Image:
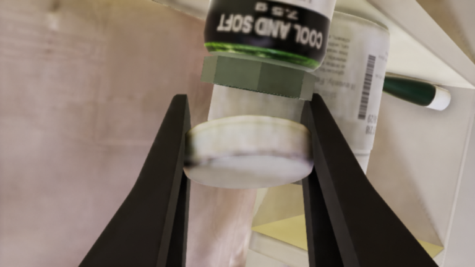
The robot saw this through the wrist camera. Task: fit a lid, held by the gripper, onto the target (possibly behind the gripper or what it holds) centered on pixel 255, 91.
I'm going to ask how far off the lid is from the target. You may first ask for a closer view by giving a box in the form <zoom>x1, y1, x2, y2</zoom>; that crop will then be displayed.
<zoom>160, 30, 380, 250</zoom>
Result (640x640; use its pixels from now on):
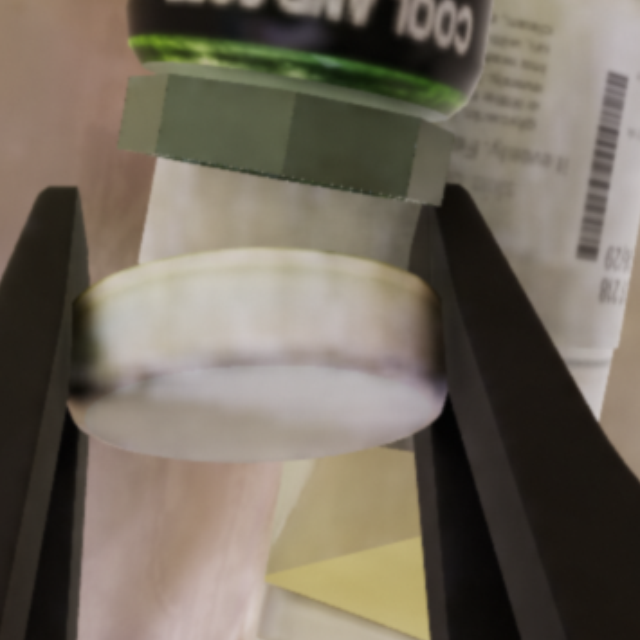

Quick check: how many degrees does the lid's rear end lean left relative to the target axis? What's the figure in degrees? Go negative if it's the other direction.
-11.1

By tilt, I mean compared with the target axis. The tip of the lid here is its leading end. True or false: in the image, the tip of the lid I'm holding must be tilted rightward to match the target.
True

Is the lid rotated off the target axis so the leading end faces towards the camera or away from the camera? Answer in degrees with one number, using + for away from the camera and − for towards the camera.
26.1

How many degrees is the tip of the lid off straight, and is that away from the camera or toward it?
26.1°, away from the camera
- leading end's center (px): [254, 318]
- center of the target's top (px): [278, 177]
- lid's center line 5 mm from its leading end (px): [255, 373]
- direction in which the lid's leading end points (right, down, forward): [-0.02, -0.93, 0.36]
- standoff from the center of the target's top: 12.4 mm
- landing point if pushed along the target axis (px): [279, 178]
